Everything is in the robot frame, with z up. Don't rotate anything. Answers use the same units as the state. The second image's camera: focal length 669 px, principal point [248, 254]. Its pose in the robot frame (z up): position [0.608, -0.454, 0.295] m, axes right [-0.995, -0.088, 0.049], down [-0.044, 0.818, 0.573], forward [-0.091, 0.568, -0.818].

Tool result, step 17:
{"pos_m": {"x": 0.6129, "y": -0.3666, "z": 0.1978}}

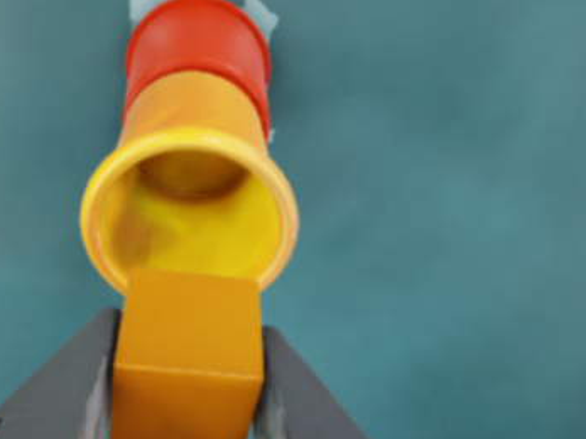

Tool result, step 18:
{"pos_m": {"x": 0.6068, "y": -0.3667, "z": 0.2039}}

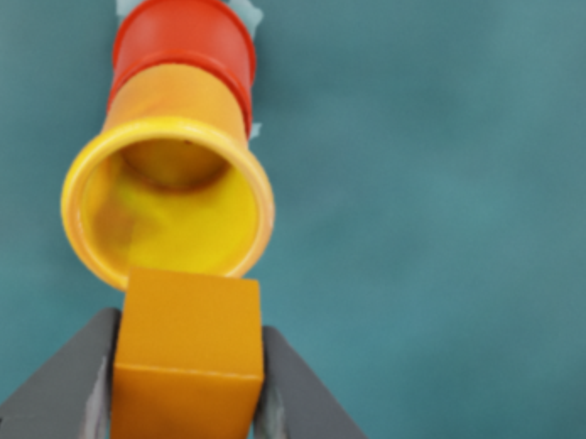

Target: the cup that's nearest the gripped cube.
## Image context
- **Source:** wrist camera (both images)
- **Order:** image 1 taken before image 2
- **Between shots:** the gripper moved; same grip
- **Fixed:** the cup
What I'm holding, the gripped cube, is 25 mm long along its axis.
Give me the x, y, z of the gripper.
{"x": 0.6068, "y": -0.3667, "z": 0.2039}
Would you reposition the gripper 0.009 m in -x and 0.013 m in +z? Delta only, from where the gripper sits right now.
{"x": -0.0090, "y": 0.0000, "z": 0.0130}
